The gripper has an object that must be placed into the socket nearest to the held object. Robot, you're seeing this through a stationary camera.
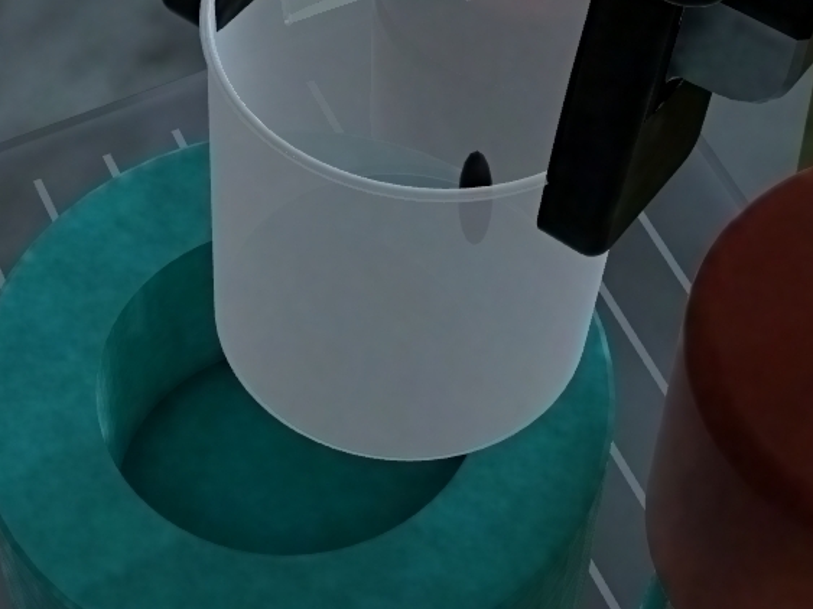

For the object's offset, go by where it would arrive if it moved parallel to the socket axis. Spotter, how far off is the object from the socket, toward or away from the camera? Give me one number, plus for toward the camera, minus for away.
-2.9 mm

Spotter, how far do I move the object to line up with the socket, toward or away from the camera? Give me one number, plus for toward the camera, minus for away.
+2.9 mm

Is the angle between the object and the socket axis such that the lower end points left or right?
Left

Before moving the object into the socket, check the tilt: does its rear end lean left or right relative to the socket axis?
Right

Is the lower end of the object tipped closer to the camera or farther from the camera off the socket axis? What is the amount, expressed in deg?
3° closer

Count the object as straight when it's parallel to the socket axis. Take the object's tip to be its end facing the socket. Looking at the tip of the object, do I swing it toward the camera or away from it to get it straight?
Away

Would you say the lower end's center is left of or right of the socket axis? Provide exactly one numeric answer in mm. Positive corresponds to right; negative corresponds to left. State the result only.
13.3

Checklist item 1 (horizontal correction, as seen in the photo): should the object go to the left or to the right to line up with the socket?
Left
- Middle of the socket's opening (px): (289, 383)
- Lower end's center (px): (400, 310)
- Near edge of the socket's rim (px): (288, 555)
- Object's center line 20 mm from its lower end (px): (412, 201)
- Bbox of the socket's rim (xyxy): [97, 225, 483, 555]
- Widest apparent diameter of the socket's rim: 387 px
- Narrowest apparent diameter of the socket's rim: 328 px
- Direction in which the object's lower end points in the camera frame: [-0.01, 0.59, 0.81]
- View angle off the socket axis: 32°
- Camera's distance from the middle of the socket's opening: 29.0 cm
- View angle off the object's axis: 37°
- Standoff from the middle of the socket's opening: 11.5 mm
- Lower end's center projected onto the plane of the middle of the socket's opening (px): (398, 362)
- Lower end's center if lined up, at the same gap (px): (287, 331)
